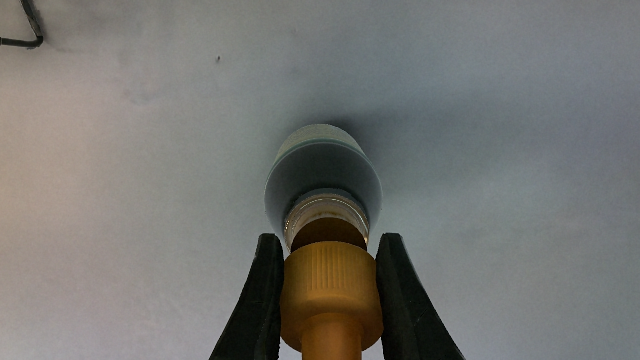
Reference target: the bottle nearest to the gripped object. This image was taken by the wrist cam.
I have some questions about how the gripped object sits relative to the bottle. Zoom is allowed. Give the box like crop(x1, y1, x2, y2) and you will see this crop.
crop(260, 160, 460, 360)
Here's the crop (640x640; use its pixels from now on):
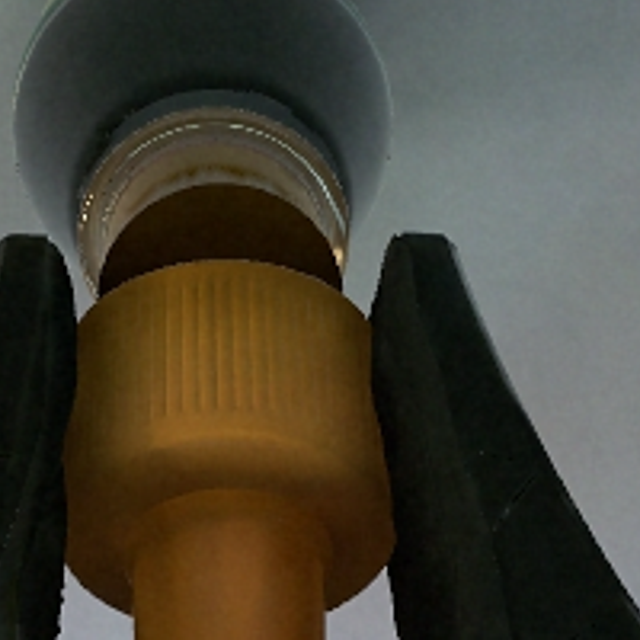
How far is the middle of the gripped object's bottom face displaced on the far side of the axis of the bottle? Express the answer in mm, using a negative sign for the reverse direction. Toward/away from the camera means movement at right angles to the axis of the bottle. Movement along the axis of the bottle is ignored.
+3.2
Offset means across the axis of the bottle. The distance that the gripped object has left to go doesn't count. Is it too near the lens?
No
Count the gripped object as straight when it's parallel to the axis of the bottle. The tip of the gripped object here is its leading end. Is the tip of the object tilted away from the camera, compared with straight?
No
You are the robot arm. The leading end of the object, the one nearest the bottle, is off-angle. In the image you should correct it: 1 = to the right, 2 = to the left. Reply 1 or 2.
2
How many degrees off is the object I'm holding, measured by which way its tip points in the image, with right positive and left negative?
3°
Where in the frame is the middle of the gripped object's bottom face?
(222, 368)
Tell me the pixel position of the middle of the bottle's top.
(220, 301)
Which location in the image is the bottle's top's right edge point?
(344, 289)
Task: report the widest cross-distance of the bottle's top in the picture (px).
248 px
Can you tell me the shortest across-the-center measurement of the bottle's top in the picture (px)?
231 px
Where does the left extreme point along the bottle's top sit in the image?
(96, 313)
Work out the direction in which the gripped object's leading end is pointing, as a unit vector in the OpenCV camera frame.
[-0.01, -0.62, 0.78]
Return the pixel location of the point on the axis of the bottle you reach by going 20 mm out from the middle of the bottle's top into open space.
(229, 386)
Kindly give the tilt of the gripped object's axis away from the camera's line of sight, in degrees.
50°
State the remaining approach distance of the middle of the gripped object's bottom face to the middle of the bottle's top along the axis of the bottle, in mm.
9.2 mm
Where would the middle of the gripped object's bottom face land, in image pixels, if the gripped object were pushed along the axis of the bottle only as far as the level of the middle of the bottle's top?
(218, 331)
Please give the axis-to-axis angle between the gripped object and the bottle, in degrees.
26°
